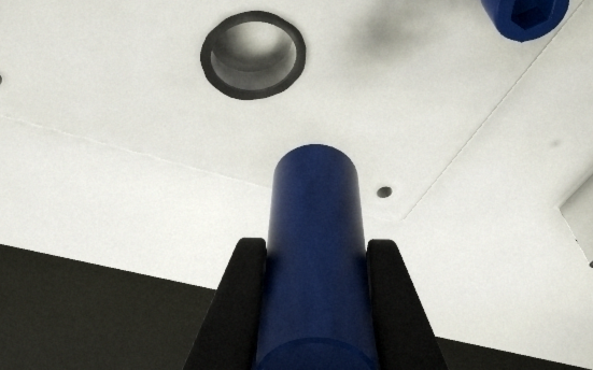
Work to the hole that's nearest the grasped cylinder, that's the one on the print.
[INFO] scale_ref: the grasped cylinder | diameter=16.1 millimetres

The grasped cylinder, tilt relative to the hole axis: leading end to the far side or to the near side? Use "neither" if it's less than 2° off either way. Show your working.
If it were straight, the grasped cylinder would be seen about 45° from end-on
It's seen about 32° from end-on
Its back end leans 45 - 32 = 13° to the near side, so its leading end points to the far side
So: far side
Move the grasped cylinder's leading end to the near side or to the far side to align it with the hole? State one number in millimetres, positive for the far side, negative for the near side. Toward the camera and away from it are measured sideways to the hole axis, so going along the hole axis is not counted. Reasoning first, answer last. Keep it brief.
Leading end at (315, 179), hole at (254, 58)
Gap along the axis ≈ 20.6 mm
Pushed straight in, it lands at (302, 111)
Its miss has a component of 59.7 px to the far side
Scale that way ≈ 3.86 px/mm
Offset = 59.7 / 3.86 = 15.5 mm
So: -15.5
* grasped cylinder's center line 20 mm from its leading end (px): (315, 244)
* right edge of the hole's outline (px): (296, 51)
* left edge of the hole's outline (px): (211, 65)
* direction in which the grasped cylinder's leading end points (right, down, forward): [0.04, -0.46, 0.89]
